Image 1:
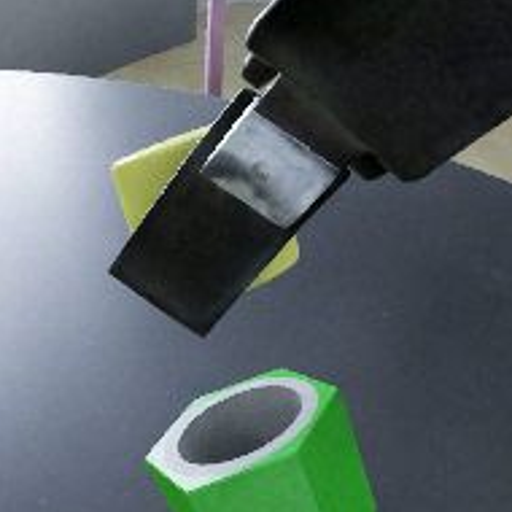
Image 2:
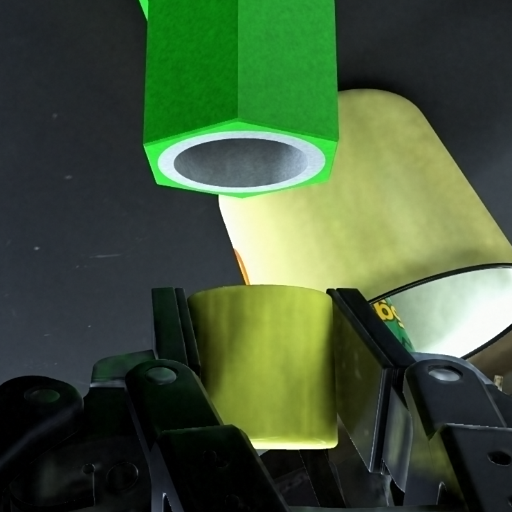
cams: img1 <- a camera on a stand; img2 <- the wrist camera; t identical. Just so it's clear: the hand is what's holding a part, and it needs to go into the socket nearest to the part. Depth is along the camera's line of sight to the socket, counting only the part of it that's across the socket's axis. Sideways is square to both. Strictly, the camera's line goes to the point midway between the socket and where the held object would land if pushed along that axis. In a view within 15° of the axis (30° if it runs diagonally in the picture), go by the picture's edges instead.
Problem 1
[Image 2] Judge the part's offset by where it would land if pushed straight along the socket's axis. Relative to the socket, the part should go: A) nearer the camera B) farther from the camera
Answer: B
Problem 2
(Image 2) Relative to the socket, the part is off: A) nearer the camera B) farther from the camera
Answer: A
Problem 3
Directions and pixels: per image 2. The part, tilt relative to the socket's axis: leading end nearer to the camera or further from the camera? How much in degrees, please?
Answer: 1 deg further
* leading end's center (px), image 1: (226, 276)
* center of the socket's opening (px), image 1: (238, 422)
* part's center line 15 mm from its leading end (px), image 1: (206, 206)
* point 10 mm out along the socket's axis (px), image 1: (223, 385)
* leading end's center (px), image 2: (258, 300)
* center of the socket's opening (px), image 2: (240, 164)
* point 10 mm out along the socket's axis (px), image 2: (240, 205)
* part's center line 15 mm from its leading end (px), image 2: (259, 372)
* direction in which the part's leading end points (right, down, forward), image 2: [0.03, -0.96, 0.28]
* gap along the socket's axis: 34 mm
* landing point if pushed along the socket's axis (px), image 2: (257, 149)
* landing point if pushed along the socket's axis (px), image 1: (275, 417)
